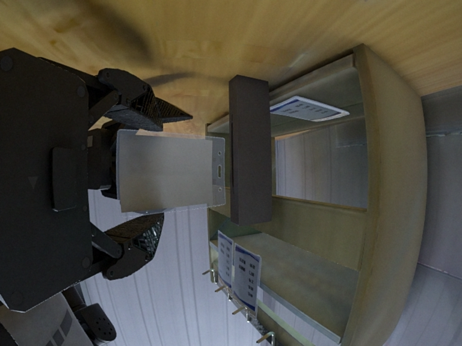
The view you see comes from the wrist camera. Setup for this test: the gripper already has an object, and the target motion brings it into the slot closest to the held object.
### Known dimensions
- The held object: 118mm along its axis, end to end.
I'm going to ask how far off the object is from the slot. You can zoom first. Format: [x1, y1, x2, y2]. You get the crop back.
[90, 50, 290, 250]
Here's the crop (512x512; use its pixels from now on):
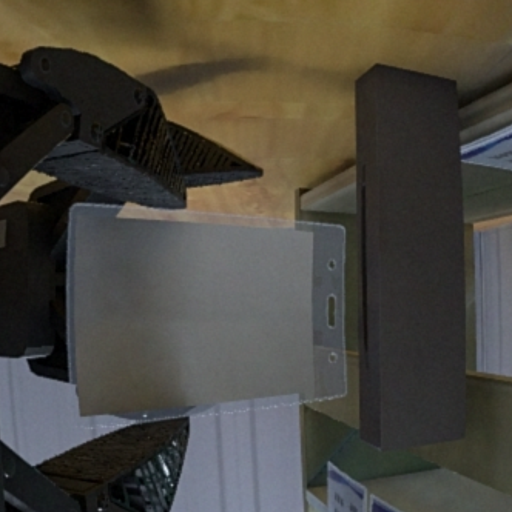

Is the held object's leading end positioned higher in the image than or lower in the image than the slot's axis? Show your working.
Leading end at (345, 311), slot at (363, 265)
Gap along the axis ≈ 8.8 mm
Pushed straight in, it lands at (363, 310)
Its miss has a component of 45.0 px toward the bottom of the picture
Scale that way ≈ 2.26 px/mm
Offset = 45.0 / 2.26 = 19.9 mm
Answer: Lower

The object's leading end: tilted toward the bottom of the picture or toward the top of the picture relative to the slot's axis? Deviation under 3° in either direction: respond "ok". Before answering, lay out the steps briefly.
Leading end at (345, 311)
50 mm back along its center line: (244, 313)
If it were straight, that would be at (232, 313)
The difference has a component of 1.7 px toward the top of the picture
At about 2.55 px/mm, that's 1.7 / 2.55 = 0.7 mm
Its tail end leans asin(0.7 / 50) = 1° that way, so its leading end points toward the bottom of the picture
Answer: ok

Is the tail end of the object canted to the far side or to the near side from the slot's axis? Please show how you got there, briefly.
If it were straight, the object would be seen about 66° from end-on
It's seen about 50° from end-on
Its tail end leans 66 - 50 = 16° to the near side, so its leading end points to the far side
Answer: Near side

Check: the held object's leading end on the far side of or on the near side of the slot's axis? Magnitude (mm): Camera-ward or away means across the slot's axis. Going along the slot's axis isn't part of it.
0.6 mm to the far side

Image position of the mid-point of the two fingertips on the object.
(186, 311)

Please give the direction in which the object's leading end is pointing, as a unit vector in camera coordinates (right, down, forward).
[0.75, -0.02, 0.66]
